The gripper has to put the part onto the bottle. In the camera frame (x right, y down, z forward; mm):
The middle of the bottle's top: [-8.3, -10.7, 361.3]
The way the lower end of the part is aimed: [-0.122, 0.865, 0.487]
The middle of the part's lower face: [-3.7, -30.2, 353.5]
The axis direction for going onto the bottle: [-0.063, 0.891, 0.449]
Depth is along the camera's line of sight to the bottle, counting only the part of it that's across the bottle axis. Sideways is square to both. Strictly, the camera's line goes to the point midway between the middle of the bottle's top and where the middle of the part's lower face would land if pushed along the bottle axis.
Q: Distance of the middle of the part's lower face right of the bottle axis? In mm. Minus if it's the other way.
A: 3

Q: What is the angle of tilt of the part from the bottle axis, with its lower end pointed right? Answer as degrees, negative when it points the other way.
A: -3.4

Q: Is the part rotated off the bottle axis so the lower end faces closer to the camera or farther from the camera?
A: farther

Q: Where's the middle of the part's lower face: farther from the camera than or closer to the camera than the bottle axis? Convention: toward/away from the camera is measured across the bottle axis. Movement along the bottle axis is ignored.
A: farther
